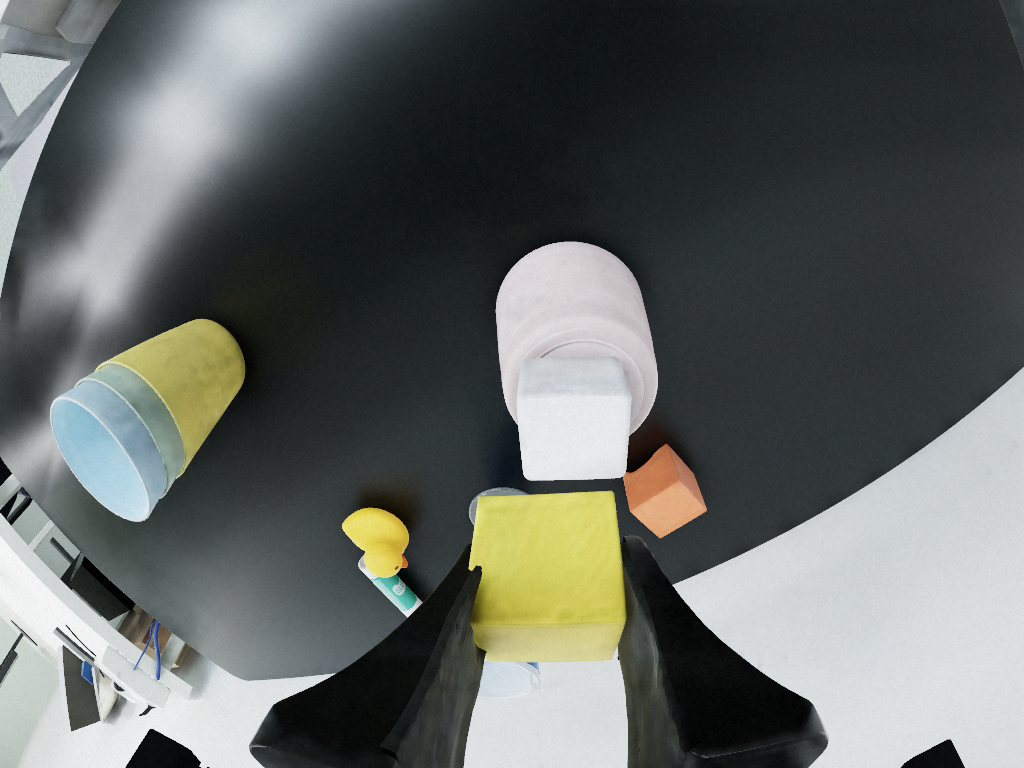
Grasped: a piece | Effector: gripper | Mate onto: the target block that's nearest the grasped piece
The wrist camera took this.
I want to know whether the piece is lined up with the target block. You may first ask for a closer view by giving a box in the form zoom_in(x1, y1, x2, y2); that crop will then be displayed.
zoom_in(310, 310, 730, 730)
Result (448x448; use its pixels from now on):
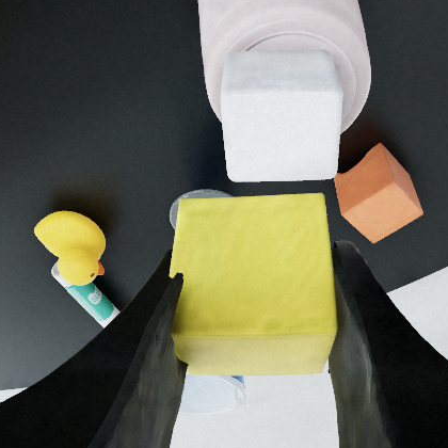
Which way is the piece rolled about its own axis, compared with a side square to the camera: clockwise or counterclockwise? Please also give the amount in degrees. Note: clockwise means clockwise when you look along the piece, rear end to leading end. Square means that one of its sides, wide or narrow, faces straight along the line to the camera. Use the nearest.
3° counterclockwise
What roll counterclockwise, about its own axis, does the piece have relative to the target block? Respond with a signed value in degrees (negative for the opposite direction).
+1
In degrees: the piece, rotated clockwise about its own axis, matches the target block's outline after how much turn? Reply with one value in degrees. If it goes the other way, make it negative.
+1
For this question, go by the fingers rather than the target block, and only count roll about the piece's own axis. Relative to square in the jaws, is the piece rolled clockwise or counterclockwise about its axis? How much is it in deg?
1° counterclockwise
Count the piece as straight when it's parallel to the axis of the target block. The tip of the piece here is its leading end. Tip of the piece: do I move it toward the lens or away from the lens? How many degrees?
Away from the lens, 11°
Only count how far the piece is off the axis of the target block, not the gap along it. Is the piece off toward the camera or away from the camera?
away from the camera
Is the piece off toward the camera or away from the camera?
away from the camera
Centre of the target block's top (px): (282, 141)
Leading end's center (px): (254, 232)
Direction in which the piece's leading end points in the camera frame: [0.06, -0.65, 0.76]
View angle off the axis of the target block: 37°
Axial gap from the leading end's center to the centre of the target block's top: 24 mm
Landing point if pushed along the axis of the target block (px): (254, 174)
